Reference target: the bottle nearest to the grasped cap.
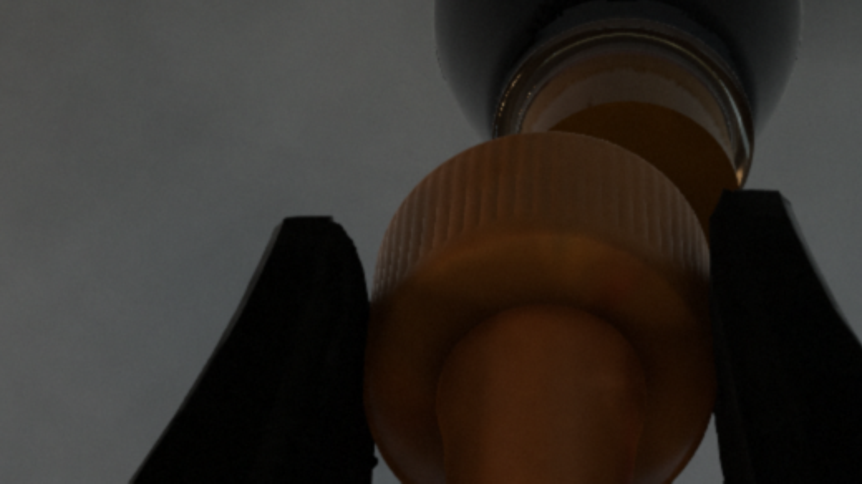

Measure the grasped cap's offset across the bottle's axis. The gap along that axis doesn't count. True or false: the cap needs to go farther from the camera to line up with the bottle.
True

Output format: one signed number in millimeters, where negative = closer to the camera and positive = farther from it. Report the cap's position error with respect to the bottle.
-3

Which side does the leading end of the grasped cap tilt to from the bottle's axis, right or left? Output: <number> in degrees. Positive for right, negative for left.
-1
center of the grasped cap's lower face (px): [545, 281]
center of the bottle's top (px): [626, 208]
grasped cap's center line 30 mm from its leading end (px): [540, 462]
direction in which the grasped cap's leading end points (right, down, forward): [-0.12, -0.30, 0.95]
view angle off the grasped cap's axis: 27 degrees
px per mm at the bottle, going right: 9.1
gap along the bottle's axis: 24 mm
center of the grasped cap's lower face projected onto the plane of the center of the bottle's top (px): [552, 182]
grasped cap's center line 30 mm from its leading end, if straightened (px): [532, 461]
